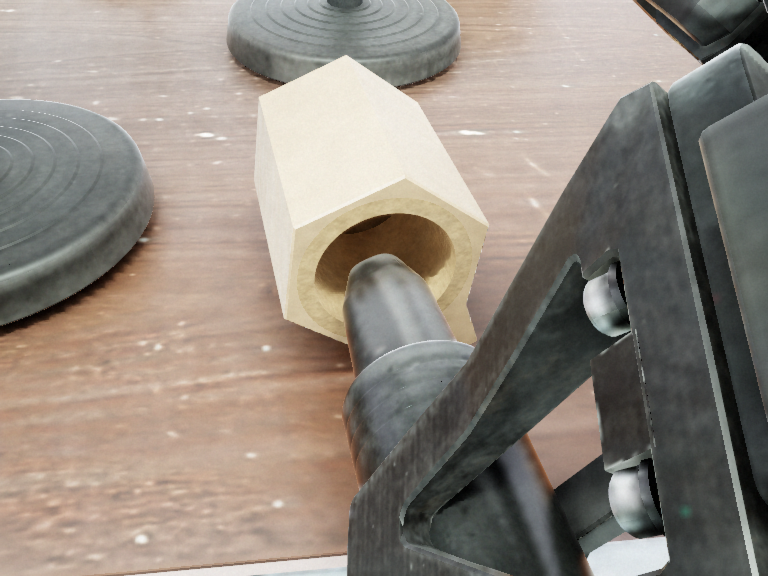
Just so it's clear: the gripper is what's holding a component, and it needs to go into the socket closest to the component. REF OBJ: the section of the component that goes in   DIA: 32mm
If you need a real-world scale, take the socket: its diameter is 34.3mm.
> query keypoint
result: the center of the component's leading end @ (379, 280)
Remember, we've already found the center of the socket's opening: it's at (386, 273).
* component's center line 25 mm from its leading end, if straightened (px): (407, 356)
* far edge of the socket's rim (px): (404, 321)
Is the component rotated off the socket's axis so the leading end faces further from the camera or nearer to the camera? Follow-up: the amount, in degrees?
0.7° nearer
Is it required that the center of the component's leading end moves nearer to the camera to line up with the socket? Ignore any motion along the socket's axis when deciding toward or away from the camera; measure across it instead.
no
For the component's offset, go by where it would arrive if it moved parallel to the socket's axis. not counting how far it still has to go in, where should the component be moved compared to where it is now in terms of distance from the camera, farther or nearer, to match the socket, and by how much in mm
farther, 1.6 mm
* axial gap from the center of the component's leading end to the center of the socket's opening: 0.0032 m
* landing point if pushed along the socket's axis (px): (376, 272)
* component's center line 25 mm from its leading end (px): (406, 357)
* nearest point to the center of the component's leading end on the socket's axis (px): (389, 282)
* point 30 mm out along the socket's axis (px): (421, 363)
